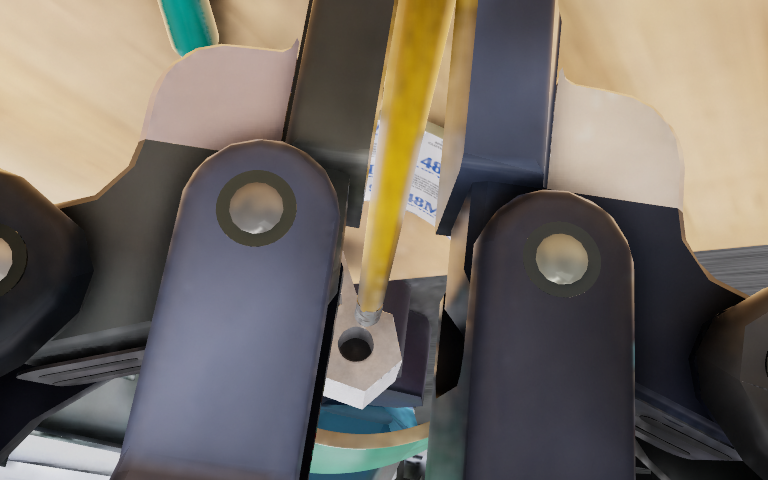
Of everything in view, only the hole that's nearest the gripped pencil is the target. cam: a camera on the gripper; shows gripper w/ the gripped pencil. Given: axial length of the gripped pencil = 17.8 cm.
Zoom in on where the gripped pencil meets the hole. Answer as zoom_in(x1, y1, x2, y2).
zoom_in(310, 260, 440, 390)
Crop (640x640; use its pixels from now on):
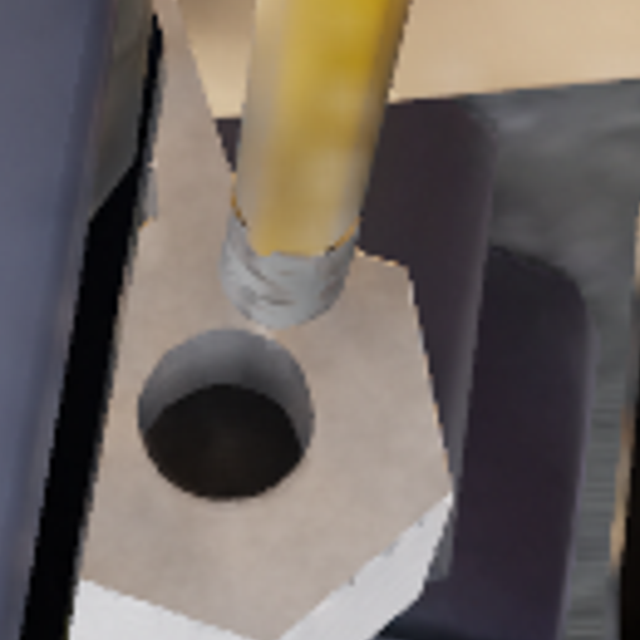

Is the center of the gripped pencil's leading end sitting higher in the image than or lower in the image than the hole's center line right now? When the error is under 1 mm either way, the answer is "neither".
higher

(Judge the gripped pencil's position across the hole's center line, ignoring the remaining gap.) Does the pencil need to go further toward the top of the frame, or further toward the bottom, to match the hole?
Further toward the bottom

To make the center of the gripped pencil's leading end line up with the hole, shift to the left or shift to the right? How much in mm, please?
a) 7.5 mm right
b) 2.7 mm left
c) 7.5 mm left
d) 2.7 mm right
b

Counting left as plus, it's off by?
-2.7 mm
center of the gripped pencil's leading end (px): (283, 267)
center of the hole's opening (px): (227, 414)
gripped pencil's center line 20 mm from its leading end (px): (301, 165)
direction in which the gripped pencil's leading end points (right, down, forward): [-0.07, 0.38, 0.92]
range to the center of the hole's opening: 25.1 cm
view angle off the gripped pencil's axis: 17 deg

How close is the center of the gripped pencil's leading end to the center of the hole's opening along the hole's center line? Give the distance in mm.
Can't tell exactly when looking along the axis: roughly 26 to 52 mm. A look from the side would settle it.
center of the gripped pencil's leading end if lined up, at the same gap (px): (238, 286)
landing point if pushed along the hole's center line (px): (266, 397)
